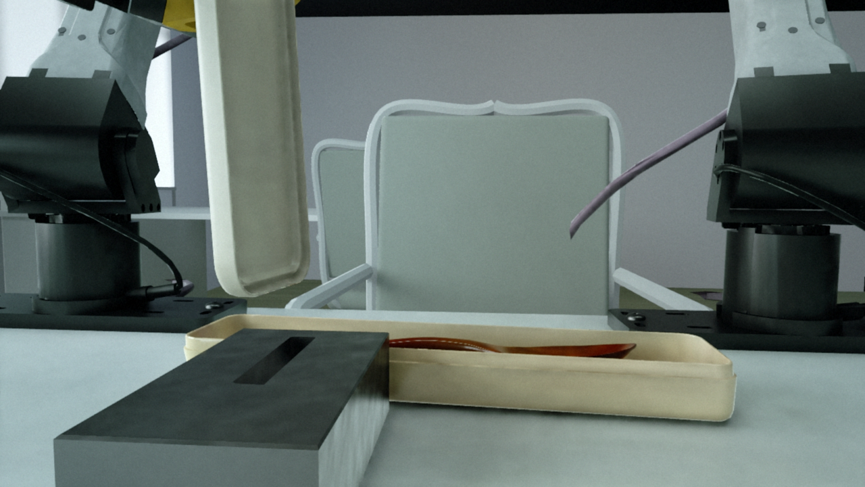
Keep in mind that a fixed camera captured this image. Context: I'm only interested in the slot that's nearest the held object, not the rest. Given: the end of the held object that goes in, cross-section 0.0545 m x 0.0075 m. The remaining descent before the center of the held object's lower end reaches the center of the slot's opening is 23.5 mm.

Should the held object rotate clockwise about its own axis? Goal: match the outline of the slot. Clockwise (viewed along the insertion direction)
no
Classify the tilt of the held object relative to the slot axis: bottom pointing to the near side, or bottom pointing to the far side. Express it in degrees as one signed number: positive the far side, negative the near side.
-2
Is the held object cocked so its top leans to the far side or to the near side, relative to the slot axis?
far side
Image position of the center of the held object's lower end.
(270, 289)
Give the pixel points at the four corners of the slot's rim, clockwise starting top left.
(230, 383), (291, 336), (316, 337), (263, 384)
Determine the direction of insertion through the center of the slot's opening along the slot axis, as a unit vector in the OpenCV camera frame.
[-0.01, 1.00, 0.08]
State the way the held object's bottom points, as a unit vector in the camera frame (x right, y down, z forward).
[0.05, 1.00, 0.07]
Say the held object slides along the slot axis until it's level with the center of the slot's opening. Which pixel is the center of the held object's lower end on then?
(271, 356)
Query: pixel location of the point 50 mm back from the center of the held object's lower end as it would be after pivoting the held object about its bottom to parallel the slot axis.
(268, 140)
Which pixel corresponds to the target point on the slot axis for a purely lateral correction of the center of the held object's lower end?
(278, 289)
